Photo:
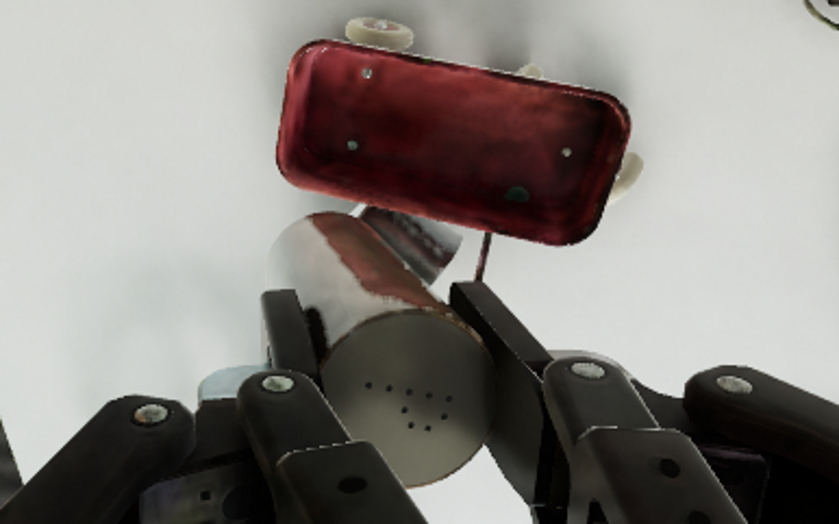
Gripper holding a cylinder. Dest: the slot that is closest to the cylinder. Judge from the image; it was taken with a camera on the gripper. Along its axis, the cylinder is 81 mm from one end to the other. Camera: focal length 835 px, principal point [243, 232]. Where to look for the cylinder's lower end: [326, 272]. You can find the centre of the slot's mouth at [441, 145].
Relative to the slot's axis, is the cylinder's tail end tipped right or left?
Right
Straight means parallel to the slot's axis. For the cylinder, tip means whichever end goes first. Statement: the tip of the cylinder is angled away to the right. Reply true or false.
false
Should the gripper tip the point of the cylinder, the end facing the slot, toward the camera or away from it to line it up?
Toward the camera
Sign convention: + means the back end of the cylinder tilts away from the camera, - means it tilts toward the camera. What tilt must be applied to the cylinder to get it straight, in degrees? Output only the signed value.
+16
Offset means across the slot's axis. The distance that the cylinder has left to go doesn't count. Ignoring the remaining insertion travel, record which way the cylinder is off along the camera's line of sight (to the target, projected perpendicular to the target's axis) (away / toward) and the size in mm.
Away, 25.1 mm
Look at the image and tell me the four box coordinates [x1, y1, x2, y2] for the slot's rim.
[276, 41, 633, 248]
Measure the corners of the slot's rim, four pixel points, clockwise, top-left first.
[298, 41], [633, 105], [583, 248], [276, 179]
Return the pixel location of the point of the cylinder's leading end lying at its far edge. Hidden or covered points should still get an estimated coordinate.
[314, 331]
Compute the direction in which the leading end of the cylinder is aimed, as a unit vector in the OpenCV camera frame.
[-0.07, -0.22, 0.97]
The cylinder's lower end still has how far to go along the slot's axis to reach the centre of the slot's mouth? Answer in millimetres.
49.5 mm
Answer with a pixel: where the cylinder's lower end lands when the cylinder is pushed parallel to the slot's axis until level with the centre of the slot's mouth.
[355, 201]
